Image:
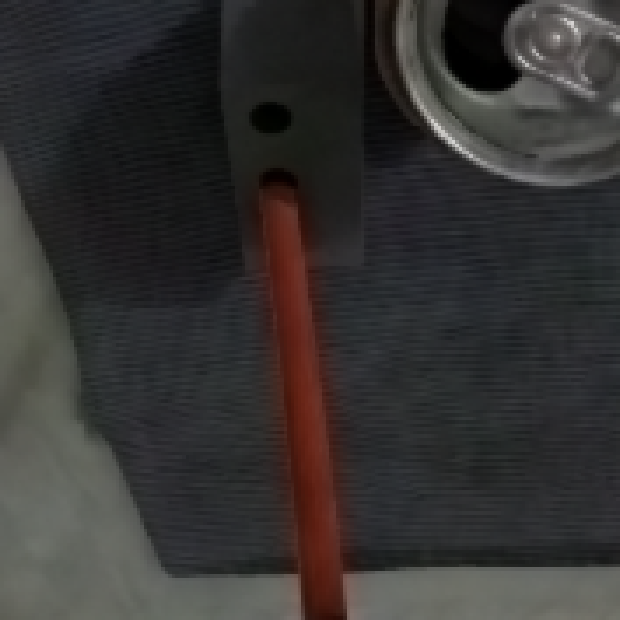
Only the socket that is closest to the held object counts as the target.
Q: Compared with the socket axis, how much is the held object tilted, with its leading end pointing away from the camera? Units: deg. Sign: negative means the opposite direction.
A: 1

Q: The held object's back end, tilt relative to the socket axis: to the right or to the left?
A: right

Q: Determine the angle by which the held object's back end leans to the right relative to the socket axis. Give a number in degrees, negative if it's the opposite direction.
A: 5

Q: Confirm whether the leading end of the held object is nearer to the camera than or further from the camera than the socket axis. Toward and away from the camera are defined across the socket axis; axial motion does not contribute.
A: nearer

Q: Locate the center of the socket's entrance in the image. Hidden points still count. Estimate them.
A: (277, 183)

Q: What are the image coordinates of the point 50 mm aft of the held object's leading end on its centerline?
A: (297, 354)

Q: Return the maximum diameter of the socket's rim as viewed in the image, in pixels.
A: 40 px

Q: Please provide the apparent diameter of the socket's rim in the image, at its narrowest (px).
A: 28 px

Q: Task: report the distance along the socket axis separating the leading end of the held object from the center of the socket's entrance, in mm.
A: 7.9 mm

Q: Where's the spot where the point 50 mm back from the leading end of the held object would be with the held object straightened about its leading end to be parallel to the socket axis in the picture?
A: (277, 357)
